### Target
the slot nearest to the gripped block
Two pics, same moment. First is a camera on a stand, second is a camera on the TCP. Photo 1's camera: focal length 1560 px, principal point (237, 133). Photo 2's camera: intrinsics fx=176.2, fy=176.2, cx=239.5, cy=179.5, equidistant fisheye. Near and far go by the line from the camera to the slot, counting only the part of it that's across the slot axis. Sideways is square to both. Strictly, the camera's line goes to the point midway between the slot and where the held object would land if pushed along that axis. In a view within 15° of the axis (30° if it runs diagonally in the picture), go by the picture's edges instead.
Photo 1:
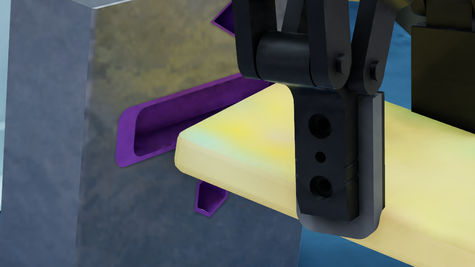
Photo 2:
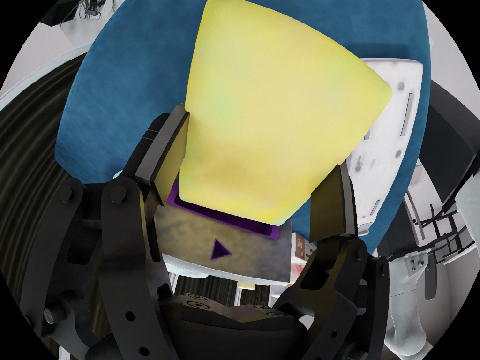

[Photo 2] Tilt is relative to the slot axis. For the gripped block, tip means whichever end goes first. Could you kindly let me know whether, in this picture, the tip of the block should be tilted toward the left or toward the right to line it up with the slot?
The tip should be tilted toward the left.
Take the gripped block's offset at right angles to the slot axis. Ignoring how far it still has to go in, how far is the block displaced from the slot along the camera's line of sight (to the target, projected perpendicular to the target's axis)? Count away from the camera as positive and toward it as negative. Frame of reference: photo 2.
+0.9 mm
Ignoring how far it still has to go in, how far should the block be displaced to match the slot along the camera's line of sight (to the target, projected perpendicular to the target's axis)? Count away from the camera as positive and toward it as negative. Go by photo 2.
-0.9 mm
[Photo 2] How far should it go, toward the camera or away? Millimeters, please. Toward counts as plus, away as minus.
+0.9 mm
